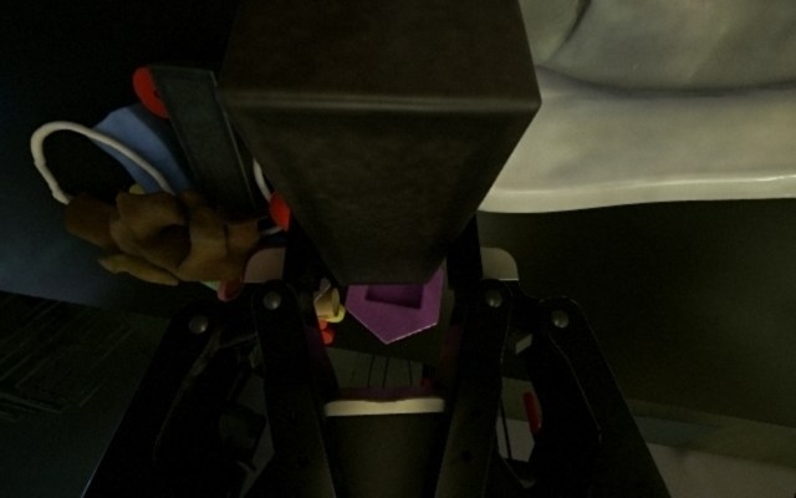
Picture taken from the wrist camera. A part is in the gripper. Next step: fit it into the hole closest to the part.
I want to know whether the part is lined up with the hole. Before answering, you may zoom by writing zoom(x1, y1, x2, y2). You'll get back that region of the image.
zoom(60, 0, 540, 480)
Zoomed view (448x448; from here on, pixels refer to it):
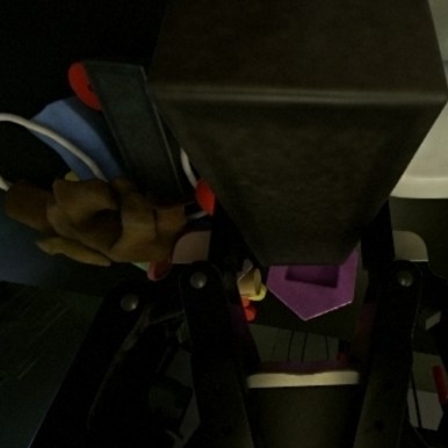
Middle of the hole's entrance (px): (313, 268)
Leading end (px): (303, 243)
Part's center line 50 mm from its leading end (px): (303, 209)
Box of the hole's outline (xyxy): [284, 248, 341, 288]
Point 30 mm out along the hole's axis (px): (314, 260)
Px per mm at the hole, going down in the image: 1.0

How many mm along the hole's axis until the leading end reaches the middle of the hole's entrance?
Hard to tell when looking along the axis: about 80 to 108 mm. A side view would settle it.
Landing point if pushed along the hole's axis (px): (302, 276)

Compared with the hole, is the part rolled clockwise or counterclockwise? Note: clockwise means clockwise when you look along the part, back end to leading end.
Counterclockwise

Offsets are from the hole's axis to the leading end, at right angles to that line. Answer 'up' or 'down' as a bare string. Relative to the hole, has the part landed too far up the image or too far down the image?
down

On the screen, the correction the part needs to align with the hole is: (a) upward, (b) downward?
(a) upward

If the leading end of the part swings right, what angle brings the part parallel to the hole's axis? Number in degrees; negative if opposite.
0

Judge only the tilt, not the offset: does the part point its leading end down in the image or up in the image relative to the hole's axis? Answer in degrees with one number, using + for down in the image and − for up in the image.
-1
